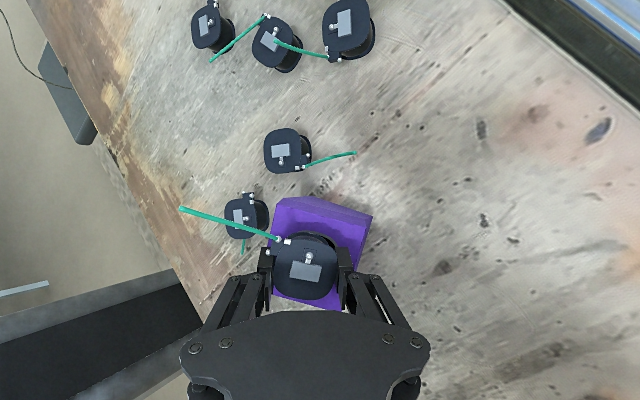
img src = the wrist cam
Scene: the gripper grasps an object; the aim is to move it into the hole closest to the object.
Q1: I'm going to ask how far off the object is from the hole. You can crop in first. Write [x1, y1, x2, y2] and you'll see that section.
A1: [220, 220, 350, 350]
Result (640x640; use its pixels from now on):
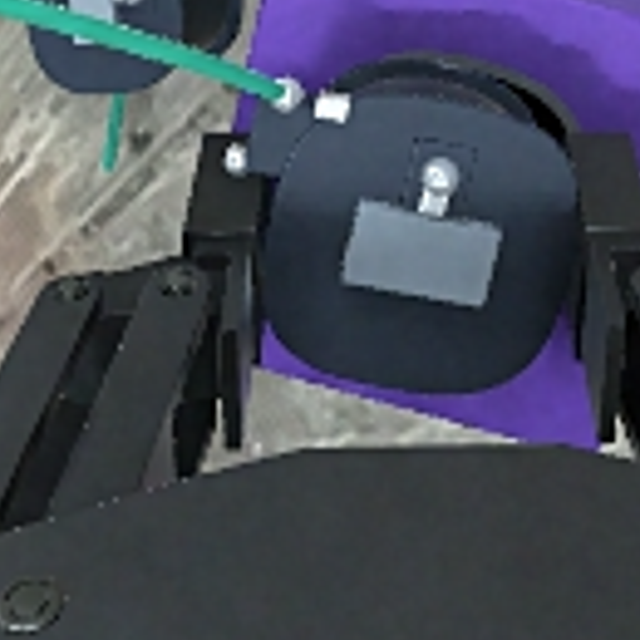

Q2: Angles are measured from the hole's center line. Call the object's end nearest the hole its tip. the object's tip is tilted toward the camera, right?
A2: no

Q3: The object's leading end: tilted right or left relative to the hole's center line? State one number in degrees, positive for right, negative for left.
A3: -9.1

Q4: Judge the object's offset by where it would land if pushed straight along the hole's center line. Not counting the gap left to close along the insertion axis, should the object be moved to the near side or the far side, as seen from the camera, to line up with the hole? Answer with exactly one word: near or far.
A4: far

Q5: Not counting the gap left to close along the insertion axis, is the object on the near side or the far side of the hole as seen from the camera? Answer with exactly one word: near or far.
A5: near
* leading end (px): (416, 178)
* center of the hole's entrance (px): (448, 184)
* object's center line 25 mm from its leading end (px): (422, 263)
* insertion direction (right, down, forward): [0.09, -0.20, 0.98]
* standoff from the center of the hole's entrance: 5.5 mm
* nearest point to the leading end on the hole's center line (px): (443, 201)
